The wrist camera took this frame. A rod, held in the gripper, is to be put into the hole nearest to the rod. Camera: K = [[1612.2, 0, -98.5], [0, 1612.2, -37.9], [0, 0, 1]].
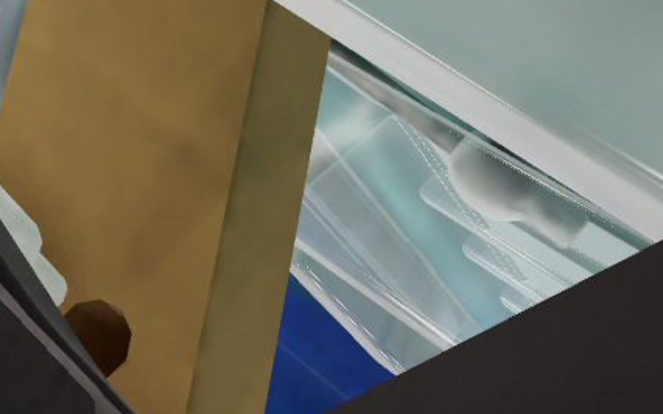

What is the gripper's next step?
Tilt the rod's rear end 6.3° right and 14.3° down in the image, pivoting on its leading end. Move the rod 0.0005 m right and 0.0017 m down in the image. Then guide it straight in.
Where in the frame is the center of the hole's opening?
x=91, y=340
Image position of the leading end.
x=52, y=296
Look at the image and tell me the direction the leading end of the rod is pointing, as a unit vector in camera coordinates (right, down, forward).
[0.54, 0.63, 0.56]
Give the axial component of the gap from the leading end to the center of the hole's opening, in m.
0.0067 m
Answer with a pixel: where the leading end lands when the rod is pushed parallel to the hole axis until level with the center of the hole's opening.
x=84, y=320
